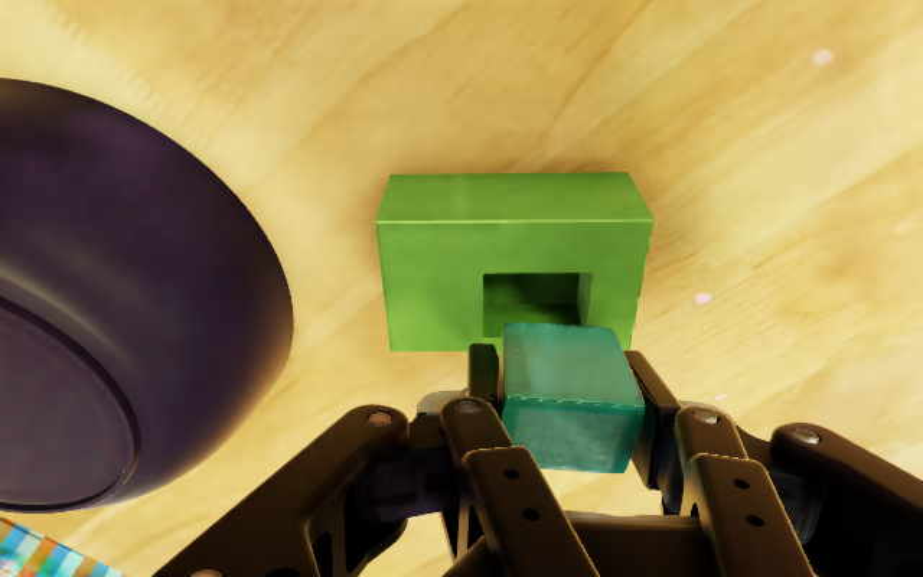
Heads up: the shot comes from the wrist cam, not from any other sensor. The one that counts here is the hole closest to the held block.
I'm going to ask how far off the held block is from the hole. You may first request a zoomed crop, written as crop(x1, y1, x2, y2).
crop(400, 230, 730, 560)
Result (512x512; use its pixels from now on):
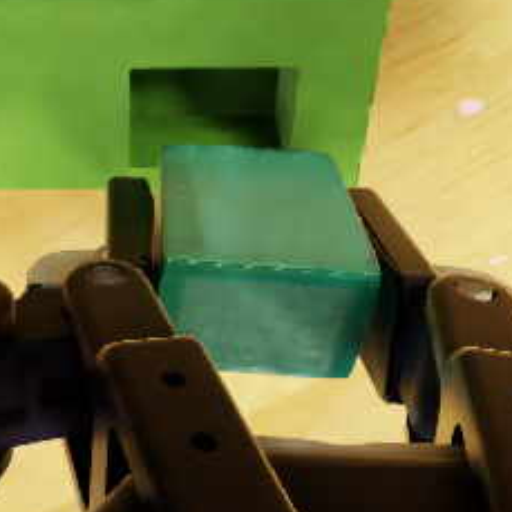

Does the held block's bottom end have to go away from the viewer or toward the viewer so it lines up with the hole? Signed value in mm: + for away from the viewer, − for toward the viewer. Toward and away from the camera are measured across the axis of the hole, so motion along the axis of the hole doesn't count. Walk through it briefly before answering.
Leading end at (237, 198), hole at (211, 120)
Gap along the axis ≈ 23.6 mm
Pushed straight in, it lands at (225, 126)
Its miss has a component of 7.9 px away from the viewer
Scale that way ≈ 3.76 px/mm
Offset = 7.9 / 3.76 = 2.1 mm
Answer: -2.1

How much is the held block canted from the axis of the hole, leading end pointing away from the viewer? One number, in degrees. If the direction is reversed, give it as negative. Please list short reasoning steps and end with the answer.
If it were straight, the held block would be seen about 42° from end-on
It's seen about 37° from end-on
Its rear end leans 42 - 37 = 5° toward the viewer, so its leading end points away from the viewer
Answer: 5

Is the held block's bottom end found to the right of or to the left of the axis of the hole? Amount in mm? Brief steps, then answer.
Leading end at (237, 198), hole at (211, 120)
Gap along the axis ≈ 23.6 mm
Pushed straight in, it lands at (225, 126)
Its miss has a component of 13.2 px to the right
Scale that way ≈ 4.72 px/mm
Offset = 13.2 / 4.72 = 2.8 mm
Answer: Right, 2.8 mm

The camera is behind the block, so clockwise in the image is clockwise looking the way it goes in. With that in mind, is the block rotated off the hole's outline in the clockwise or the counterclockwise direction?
It's rotated off in the clockwise direction.

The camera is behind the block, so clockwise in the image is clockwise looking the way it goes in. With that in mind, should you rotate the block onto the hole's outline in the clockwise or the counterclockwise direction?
Rotate it in the counterclockwise direction.

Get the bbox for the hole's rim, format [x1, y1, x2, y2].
[128, 67, 301, 169]

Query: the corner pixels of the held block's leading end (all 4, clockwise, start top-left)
(159, 137), (336, 150), (311, 255), (146, 243)

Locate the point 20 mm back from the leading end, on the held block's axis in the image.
(250, 268)

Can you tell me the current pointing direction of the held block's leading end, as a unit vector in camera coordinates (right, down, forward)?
[0.03, -0.50, 0.87]
